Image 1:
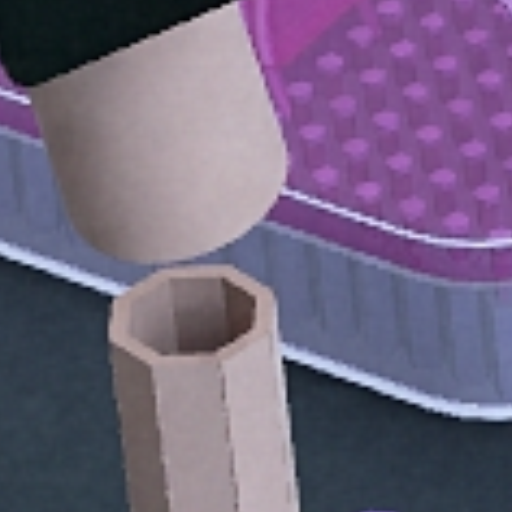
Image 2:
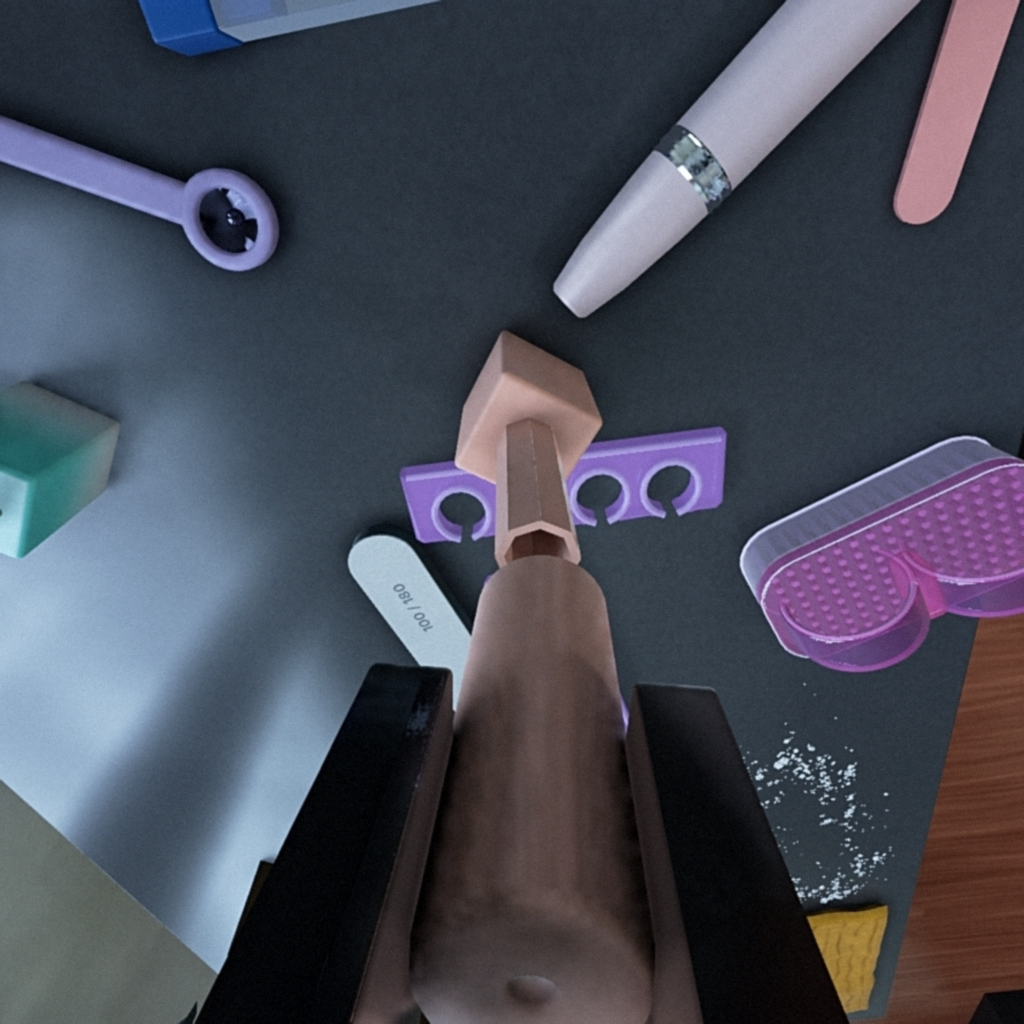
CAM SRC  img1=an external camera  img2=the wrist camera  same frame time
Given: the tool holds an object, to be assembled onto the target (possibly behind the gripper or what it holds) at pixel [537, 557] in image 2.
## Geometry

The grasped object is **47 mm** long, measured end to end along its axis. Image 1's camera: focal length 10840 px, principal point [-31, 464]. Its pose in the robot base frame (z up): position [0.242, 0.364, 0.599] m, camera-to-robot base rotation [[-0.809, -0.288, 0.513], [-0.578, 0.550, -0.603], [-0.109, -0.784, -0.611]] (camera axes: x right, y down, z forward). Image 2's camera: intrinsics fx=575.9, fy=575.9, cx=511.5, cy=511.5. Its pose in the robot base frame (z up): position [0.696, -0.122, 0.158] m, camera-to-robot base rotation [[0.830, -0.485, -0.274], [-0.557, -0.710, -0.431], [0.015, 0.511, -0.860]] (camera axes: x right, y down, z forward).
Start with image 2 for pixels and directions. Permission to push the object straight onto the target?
Not yet. Swing the object's back end 3° right and 11° farther from the camera, pivoting on its leading end. Then push it straight on.
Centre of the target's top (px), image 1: [191, 315]
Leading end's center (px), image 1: [176, 180]
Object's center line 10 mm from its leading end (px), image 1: [146, 90]
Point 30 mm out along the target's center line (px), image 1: [154, 8]
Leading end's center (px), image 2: [541, 613]
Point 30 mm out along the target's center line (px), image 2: [551, 707]
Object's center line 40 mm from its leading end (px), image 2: [534, 887]
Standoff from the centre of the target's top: 13.5 mm
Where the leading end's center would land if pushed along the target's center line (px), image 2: [536, 557]
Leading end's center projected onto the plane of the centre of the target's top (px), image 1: [193, 316]
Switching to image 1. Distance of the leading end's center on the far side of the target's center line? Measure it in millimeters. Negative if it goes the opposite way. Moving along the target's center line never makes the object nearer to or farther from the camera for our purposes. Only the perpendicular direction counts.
-0.1
